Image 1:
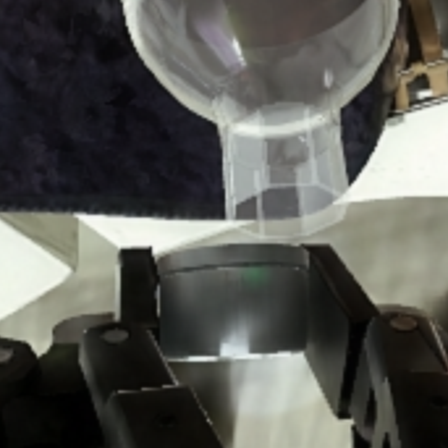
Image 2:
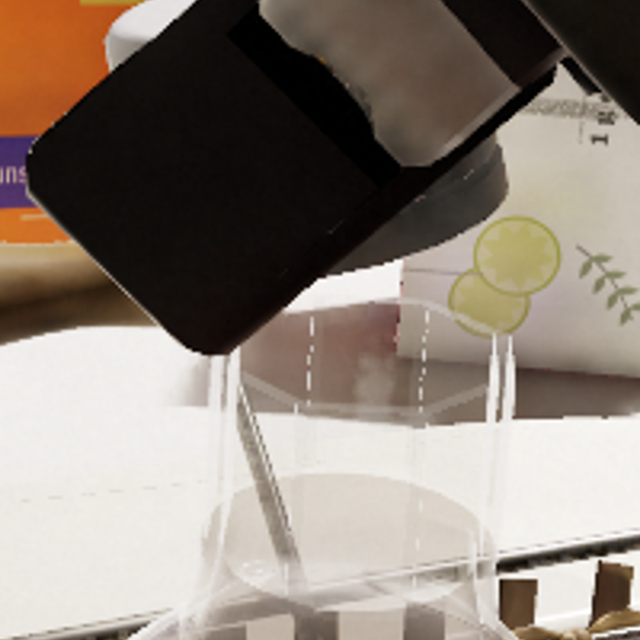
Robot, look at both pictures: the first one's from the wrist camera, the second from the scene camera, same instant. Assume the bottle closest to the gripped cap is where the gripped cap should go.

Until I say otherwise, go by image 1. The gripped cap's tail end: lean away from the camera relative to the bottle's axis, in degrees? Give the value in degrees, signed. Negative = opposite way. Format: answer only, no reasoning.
15

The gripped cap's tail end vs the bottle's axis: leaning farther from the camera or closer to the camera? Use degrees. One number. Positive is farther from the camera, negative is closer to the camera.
15

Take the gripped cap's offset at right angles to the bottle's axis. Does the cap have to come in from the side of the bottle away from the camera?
Yes

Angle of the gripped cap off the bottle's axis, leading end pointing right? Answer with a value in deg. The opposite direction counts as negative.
1
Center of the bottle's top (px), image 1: (287, 212)
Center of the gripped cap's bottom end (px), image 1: (232, 256)
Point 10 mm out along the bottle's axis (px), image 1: (292, 257)
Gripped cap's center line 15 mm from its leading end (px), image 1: (235, 329)
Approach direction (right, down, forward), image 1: [0.01, -0.85, 0.53]
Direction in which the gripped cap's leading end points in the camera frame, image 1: [-0.03, -0.95, 0.30]
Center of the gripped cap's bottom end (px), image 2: (332, 218)
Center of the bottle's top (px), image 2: (365, 349)
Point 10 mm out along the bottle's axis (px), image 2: (373, 238)
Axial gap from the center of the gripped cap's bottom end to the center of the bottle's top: 0.7 cm
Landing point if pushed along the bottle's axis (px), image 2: (327, 295)
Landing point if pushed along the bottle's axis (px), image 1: (230, 224)

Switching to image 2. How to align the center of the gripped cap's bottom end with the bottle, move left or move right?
Right

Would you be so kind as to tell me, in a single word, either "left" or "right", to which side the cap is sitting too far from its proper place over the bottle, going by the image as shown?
left
